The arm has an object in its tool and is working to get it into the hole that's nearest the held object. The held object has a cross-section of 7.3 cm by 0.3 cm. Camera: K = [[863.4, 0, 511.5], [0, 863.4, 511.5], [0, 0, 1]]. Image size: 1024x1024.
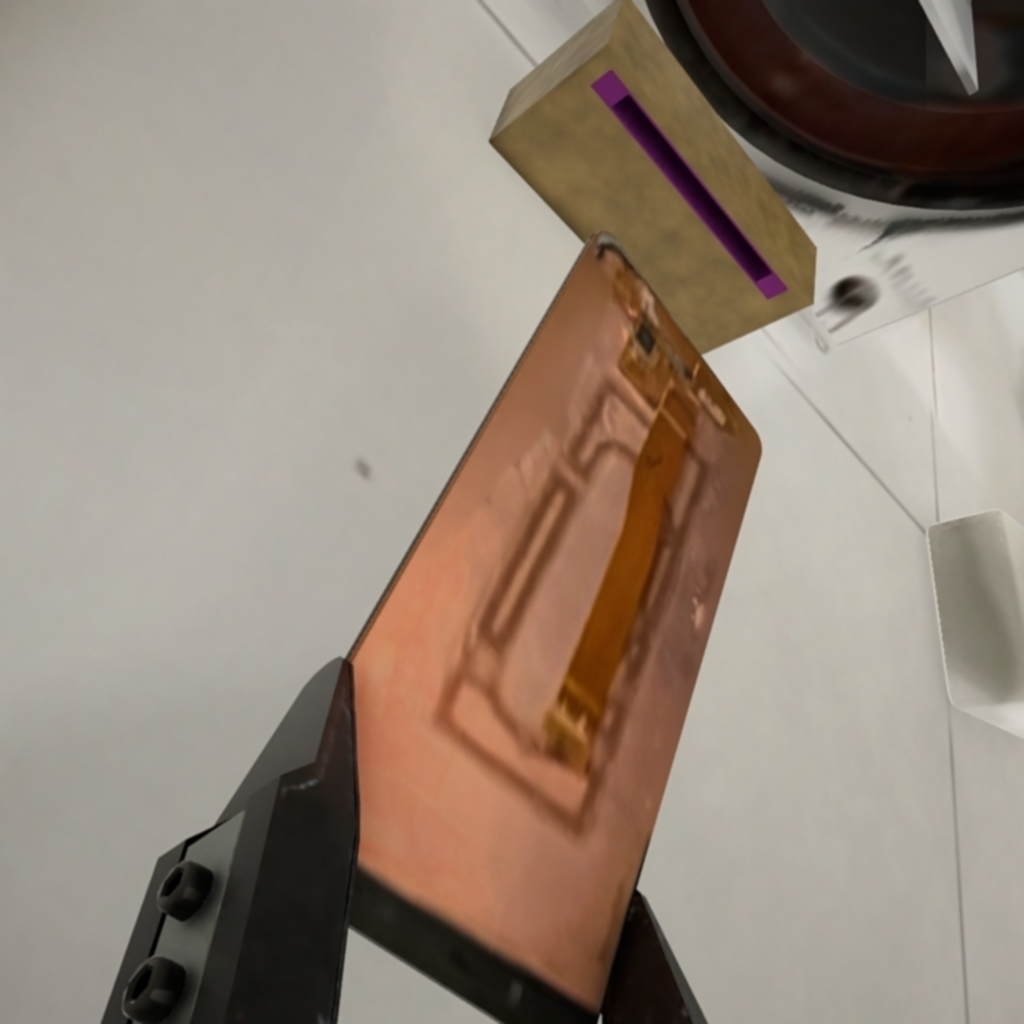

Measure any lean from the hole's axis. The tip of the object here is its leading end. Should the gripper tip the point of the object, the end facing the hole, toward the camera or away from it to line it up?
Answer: Toward the camera
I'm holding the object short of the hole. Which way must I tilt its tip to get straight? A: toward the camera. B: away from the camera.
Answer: A
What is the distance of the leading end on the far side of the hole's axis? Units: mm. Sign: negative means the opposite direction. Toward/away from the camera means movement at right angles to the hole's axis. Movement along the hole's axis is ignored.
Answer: -13.5
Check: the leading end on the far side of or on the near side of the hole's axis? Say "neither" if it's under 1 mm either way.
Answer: near side
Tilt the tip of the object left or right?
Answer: Left
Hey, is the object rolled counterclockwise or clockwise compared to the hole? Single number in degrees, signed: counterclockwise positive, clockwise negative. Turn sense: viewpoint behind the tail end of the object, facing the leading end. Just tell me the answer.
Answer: -1
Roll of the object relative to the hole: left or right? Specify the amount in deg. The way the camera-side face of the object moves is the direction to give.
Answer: 1° right
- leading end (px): (686, 342)
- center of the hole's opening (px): (697, 195)
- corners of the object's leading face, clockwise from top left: (600, 234), (610, 228), (761, 437), (751, 440)
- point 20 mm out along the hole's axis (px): (689, 236)
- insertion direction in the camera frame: [0.23, -0.81, 0.54]
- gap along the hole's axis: 77.7 mm
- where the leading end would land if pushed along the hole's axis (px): (716, 157)
